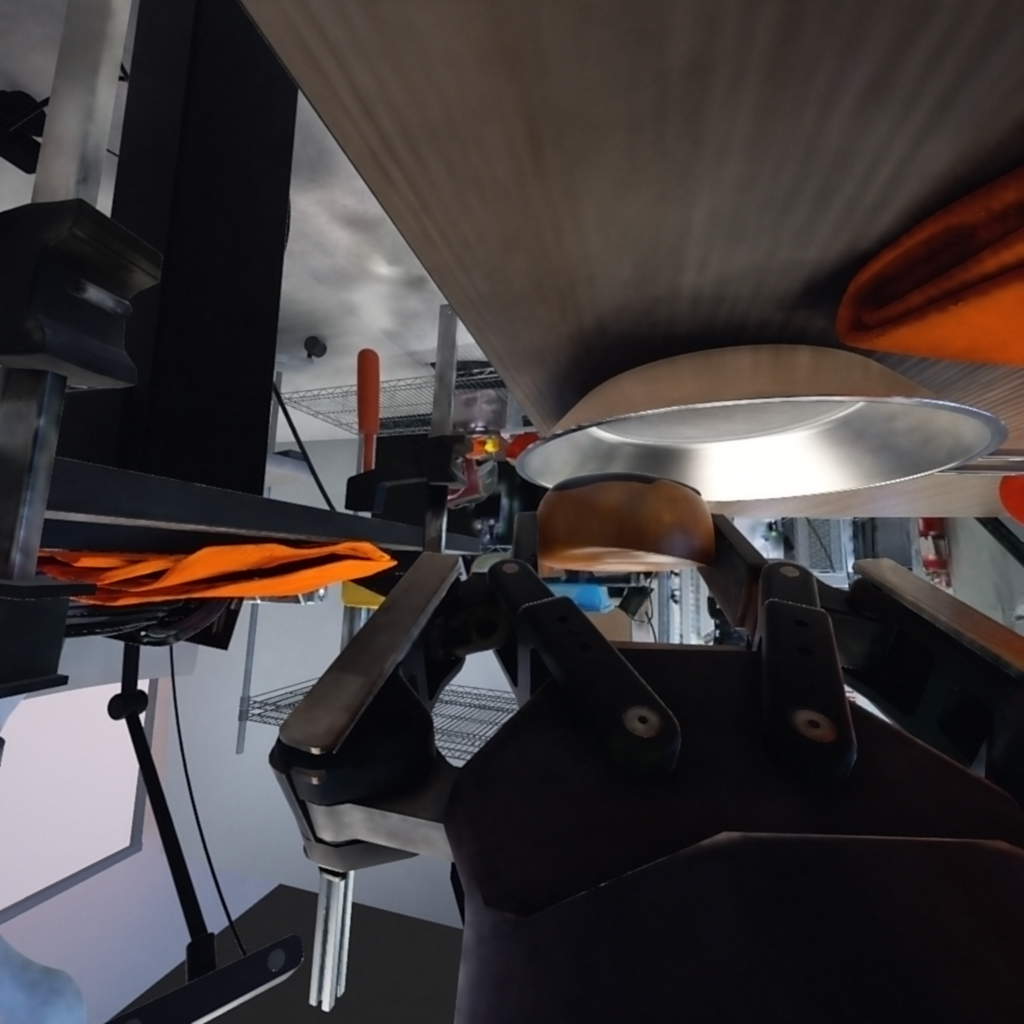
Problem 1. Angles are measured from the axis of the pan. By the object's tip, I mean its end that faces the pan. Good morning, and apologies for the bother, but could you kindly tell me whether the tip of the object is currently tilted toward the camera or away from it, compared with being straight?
Away
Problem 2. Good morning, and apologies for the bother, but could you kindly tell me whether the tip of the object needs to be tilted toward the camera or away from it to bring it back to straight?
Toward
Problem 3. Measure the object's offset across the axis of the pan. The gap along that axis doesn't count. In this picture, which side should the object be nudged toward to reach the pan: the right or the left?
It should be nudged toward the right.
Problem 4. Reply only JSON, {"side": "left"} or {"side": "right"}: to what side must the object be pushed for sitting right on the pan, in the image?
{"side": "right"}
